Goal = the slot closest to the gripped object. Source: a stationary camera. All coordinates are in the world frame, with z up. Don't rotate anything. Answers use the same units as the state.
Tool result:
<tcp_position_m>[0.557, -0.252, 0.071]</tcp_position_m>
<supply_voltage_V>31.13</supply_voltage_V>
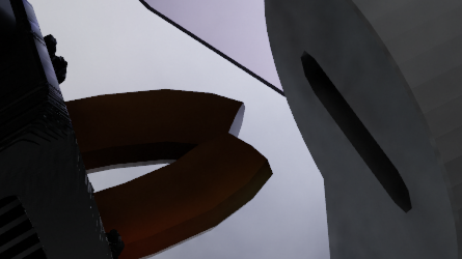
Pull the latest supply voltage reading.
31.13 V
